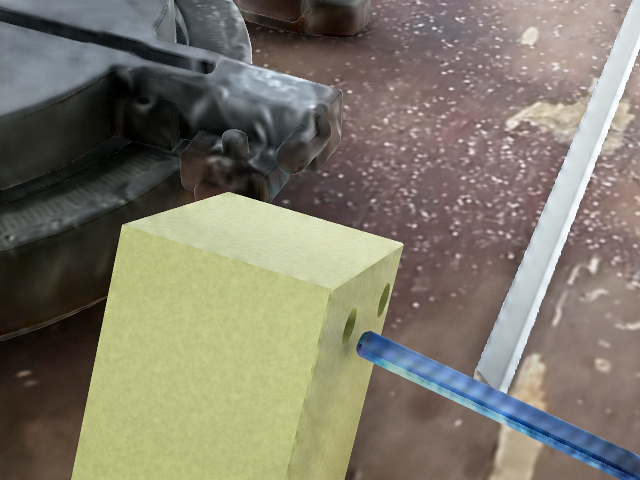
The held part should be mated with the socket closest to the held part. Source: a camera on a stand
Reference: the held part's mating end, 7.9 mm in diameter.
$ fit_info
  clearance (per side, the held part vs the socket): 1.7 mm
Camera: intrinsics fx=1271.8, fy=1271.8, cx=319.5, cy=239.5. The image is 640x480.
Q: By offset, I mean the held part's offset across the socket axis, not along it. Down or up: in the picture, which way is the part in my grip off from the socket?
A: down
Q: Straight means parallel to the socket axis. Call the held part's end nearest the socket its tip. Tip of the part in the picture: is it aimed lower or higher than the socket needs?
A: higher
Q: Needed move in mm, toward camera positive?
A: 5 mm
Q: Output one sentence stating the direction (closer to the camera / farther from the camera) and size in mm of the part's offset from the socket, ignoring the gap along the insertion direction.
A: The part is 5 mm farther from the camera.
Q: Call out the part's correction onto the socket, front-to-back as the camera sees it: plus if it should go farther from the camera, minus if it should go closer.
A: -5 mm
